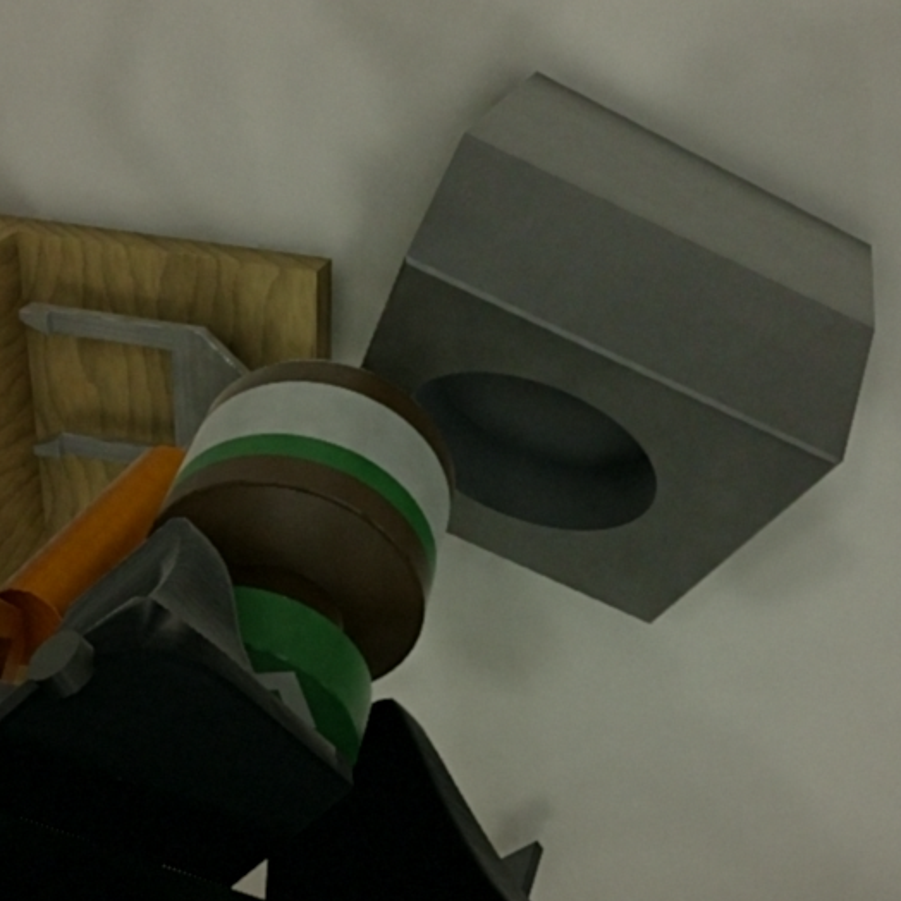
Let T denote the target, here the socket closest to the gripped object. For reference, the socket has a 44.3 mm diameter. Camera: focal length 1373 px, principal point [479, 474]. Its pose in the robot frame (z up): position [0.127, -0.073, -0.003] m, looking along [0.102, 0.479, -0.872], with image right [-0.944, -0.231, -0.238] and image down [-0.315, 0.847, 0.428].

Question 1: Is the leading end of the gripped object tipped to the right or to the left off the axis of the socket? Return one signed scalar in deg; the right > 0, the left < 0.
-5
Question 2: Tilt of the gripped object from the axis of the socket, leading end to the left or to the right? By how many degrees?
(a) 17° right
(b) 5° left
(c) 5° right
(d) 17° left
b
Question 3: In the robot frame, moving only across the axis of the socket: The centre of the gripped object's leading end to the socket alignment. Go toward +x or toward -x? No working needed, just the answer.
-x
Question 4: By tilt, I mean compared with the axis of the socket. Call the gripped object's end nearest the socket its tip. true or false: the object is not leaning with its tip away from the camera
false
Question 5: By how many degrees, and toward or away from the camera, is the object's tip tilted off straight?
23 degrees, away from the camera.
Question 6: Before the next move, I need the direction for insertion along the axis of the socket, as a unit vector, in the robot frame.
[0.00, -0.53, -0.85]
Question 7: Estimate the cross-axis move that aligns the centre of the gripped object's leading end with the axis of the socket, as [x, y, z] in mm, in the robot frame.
[-29.8, 1.9, -1.2]
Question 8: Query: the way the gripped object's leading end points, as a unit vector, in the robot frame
[0.15, -0.17, -0.97]
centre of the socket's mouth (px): [528, 456]
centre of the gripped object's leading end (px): [329, 461]
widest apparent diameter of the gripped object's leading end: 254 px
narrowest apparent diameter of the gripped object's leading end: 194 px
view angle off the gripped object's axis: 40°
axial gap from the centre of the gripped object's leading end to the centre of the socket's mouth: 14 mm
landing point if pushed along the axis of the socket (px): [361, 394]
